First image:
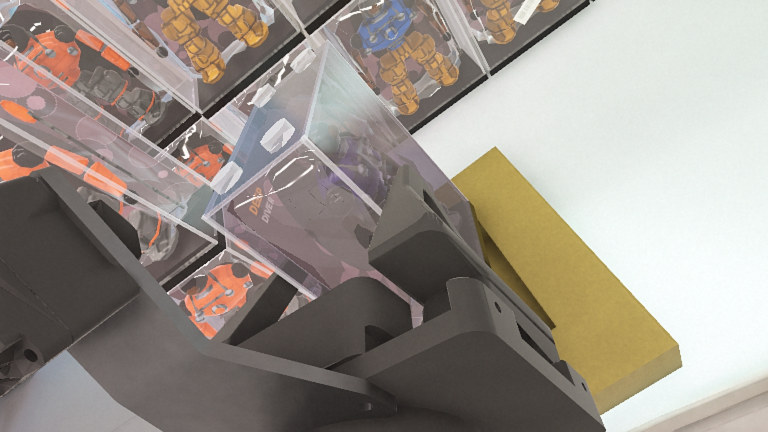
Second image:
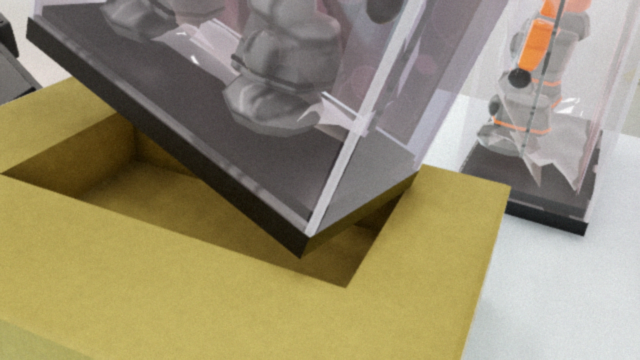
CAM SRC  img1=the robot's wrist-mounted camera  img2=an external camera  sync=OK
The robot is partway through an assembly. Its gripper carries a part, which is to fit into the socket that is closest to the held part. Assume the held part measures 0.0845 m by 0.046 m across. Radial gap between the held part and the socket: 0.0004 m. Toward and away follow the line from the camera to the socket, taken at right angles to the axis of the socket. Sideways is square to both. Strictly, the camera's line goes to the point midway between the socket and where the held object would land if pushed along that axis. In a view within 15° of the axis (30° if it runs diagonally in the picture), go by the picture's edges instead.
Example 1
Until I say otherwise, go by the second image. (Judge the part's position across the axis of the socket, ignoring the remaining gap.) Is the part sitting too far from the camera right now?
Yes

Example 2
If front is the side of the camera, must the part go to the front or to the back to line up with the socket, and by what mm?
To the front, 5 mm.

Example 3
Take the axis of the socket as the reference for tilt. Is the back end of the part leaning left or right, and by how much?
Right, 15°

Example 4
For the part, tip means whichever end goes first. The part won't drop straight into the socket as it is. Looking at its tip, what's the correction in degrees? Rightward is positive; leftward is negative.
+15°

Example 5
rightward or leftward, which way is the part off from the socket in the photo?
rightward

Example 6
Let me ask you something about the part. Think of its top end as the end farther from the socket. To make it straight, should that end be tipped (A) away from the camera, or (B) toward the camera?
A

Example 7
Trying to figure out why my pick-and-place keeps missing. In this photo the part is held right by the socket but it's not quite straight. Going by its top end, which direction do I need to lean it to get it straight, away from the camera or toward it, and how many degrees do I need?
Away from the camera, 6°

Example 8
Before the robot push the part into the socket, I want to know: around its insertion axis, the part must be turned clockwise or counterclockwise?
Counterclockwise
